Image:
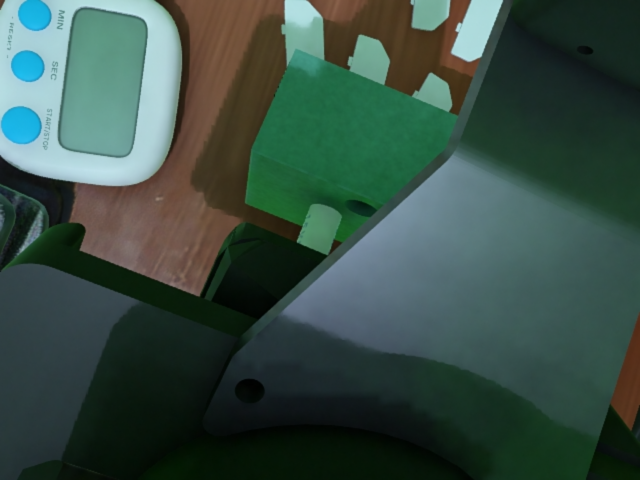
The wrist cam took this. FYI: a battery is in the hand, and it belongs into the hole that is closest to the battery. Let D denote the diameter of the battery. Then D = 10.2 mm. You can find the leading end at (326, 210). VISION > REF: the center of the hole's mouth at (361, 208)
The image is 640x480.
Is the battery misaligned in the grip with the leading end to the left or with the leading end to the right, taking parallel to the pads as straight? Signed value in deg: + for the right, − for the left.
1

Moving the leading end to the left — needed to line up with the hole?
No

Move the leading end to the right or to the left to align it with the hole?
Right

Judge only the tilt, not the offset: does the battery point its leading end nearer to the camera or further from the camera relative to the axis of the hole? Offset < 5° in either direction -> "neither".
neither

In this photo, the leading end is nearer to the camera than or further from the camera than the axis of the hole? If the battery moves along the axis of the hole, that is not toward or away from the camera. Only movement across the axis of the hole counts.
Further

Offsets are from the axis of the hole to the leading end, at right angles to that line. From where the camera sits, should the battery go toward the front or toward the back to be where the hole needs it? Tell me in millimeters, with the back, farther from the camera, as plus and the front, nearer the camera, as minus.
-4.9 mm

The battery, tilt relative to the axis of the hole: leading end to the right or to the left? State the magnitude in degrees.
1° left

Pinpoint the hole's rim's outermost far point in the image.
(358, 214)

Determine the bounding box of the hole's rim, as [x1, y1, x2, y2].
[344, 199, 378, 217]

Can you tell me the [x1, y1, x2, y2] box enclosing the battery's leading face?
[310, 202, 342, 218]

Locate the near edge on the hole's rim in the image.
(364, 202)

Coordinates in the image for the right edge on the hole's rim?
(378, 215)

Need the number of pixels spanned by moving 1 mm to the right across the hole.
3.3

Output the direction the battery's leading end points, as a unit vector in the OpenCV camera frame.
[0.33, -0.89, 0.31]

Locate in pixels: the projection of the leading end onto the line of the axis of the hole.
(358, 216)

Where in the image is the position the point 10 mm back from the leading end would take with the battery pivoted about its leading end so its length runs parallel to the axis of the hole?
(315, 239)

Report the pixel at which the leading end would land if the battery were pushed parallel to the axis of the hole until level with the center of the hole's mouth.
(329, 203)

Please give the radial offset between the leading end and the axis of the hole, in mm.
10.9
